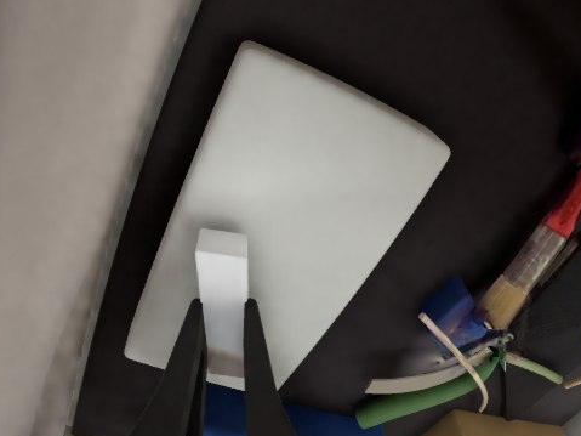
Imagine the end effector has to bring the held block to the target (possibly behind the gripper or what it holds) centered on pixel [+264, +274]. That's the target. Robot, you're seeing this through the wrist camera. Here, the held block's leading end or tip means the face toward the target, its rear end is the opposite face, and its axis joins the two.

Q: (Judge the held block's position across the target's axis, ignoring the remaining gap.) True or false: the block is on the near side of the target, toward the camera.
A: False
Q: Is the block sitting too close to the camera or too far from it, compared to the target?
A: Too far
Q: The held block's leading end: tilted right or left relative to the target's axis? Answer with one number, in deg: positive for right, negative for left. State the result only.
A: 1
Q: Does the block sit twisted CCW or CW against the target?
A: It sits twisted 24° CCW.
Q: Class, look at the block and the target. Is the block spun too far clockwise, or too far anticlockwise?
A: anticlockwise
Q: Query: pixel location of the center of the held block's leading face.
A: [227, 297]
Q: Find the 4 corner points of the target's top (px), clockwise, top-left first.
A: [244, 47], [455, 153], [271, 399], [122, 358]
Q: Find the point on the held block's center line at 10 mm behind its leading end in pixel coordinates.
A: [225, 317]
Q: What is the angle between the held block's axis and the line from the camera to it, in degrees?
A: 41
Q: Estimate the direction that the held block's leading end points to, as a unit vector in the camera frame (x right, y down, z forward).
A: [0.06, -0.56, 0.83]
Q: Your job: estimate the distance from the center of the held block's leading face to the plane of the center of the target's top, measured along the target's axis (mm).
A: 5
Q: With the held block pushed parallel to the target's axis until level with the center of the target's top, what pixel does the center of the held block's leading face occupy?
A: [227, 287]
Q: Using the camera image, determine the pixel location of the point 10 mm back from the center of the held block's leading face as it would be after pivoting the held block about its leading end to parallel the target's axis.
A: [226, 318]
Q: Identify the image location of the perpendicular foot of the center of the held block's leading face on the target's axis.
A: [265, 284]
